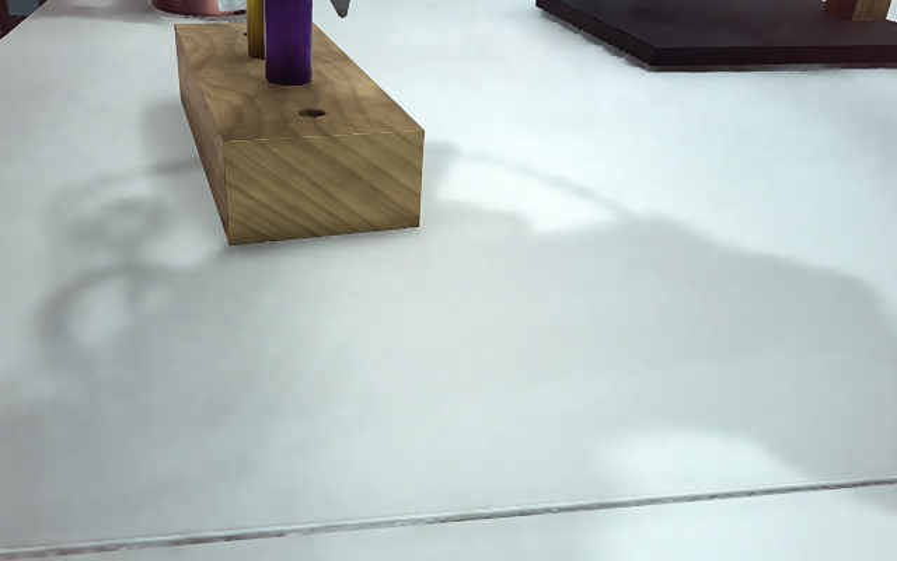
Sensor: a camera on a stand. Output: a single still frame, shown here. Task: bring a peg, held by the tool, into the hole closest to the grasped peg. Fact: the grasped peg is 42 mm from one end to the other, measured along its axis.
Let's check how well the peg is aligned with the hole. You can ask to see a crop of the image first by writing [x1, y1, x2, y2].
[230, 0, 410, 180]
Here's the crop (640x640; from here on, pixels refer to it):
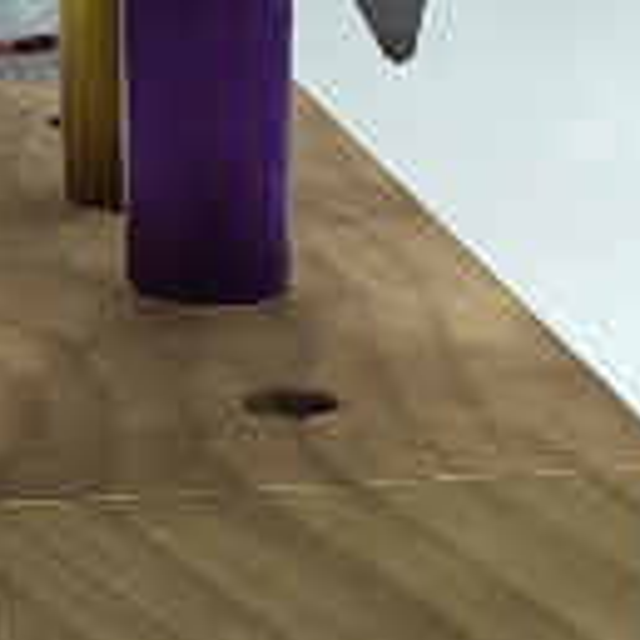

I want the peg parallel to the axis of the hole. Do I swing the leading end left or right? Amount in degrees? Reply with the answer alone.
9.2° left

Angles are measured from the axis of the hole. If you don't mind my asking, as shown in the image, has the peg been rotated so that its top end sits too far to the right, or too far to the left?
Its top end sits 9.2° too far to the left.

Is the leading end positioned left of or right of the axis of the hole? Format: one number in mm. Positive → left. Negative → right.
-7.0

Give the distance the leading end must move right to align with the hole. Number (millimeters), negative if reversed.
-7.0

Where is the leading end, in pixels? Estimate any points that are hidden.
x=401, y=61

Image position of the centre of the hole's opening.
x=289, y=400

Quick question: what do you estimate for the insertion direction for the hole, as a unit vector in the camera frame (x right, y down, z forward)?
[-0.07, 0.88, 0.48]

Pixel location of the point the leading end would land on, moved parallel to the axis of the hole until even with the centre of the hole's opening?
x=398, y=407

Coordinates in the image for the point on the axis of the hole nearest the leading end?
x=285, y=54
